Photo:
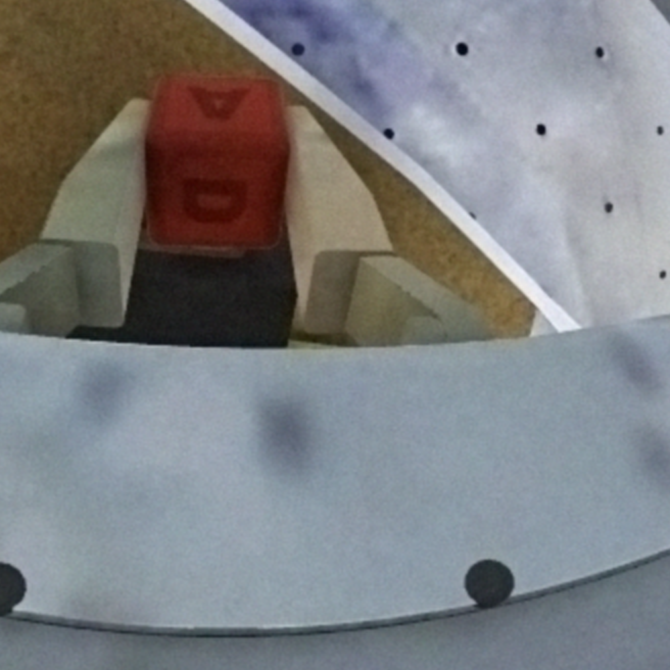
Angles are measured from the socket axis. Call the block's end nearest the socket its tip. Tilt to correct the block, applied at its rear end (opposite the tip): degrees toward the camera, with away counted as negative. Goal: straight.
-10°
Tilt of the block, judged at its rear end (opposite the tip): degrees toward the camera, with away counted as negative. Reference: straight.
10°
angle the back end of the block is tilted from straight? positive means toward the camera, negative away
+10°
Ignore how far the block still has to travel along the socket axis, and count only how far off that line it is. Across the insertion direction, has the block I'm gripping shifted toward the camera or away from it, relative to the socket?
It has shifted toward the camera.
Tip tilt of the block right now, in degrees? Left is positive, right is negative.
-3°
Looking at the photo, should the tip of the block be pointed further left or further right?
It should be pointed further left.
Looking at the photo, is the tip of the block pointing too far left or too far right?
It's pointing too far right.
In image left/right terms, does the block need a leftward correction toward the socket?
Yes
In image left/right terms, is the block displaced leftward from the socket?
No
